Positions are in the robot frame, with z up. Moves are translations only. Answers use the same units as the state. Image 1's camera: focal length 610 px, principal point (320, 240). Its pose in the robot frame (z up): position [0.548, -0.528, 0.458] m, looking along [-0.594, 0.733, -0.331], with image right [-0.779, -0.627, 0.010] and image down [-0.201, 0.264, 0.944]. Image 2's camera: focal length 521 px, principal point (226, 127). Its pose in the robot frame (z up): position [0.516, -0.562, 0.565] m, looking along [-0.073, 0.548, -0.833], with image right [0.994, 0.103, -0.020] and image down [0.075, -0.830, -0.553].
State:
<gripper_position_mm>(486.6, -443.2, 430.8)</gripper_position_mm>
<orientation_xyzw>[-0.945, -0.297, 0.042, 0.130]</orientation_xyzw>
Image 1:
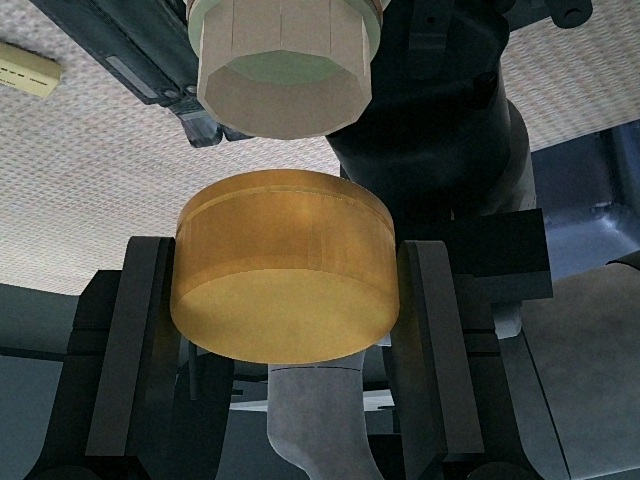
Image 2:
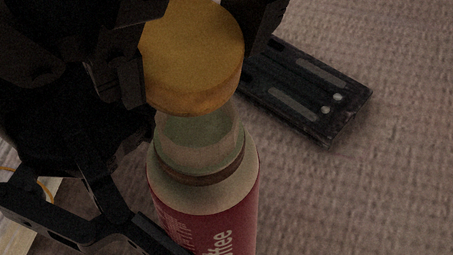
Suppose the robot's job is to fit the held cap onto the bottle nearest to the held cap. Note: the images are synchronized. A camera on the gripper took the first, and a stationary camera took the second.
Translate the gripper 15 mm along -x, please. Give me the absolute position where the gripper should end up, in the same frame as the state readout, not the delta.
(471.6, -443.2, 430.8)

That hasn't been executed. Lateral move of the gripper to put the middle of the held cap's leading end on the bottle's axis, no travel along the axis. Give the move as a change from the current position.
(2.4, -2.3, 0.0)

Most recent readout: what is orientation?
[-0.945, -0.297, 0.042, 0.130]
